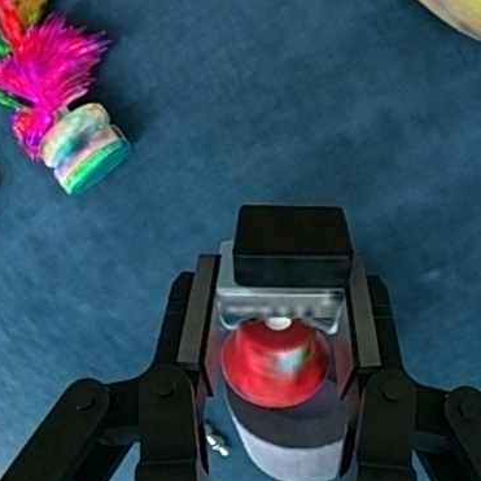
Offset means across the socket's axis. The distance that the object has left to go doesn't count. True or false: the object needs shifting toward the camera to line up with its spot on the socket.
False

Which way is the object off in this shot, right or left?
It's off to the left.

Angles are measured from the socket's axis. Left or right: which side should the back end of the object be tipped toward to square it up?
Left

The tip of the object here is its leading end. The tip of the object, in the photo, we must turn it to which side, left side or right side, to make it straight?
right

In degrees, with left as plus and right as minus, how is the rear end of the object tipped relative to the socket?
-7°
